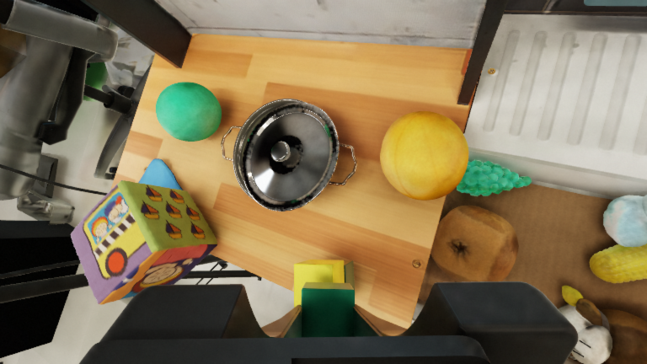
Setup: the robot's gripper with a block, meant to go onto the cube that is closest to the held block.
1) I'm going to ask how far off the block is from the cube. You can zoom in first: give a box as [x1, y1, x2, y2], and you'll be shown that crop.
[260, 214, 410, 364]
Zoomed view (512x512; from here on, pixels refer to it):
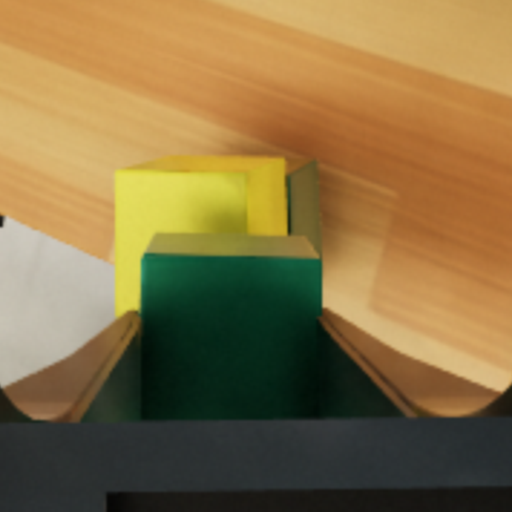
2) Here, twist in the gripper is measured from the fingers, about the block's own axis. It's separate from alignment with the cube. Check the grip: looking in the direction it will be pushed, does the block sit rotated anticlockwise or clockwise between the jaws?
It sits rotated clockwise between the jaws.
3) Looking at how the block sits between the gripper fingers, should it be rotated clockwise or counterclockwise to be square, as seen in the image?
Counterclockwise
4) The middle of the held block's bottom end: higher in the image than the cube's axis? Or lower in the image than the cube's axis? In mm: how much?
9.4 mm lower
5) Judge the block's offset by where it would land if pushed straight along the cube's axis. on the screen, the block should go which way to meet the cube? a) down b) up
b
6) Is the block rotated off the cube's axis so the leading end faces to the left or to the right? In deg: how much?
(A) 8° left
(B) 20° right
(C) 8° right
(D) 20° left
D
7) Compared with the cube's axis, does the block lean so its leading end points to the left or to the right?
Left
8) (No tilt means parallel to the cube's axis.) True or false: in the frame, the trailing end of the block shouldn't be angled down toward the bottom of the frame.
False
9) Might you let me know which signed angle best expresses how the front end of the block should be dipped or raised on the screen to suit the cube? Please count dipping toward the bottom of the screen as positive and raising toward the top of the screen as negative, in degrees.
-5°
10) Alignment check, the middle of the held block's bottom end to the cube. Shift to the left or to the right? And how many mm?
13.5 mm left
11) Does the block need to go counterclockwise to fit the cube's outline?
Yes
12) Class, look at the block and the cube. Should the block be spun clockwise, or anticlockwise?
anticlockwise
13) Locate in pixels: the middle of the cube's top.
(179, 247)
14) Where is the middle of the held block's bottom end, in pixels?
(228, 315)
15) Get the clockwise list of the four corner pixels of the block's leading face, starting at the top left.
(153, 231), (306, 235), (305, 403), (147, 398)
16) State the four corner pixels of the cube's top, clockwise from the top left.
(112, 169), (246, 172), (251, 331), (113, 320)
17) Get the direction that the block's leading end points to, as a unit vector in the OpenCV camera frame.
[0.00, 0.24, 0.97]
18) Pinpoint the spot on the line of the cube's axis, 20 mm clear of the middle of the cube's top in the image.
(137, 270)
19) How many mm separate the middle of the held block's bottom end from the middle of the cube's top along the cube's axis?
8.8 mm
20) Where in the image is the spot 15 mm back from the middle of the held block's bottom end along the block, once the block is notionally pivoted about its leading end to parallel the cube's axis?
(199, 340)
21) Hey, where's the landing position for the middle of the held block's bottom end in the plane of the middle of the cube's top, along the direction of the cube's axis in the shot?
(242, 302)
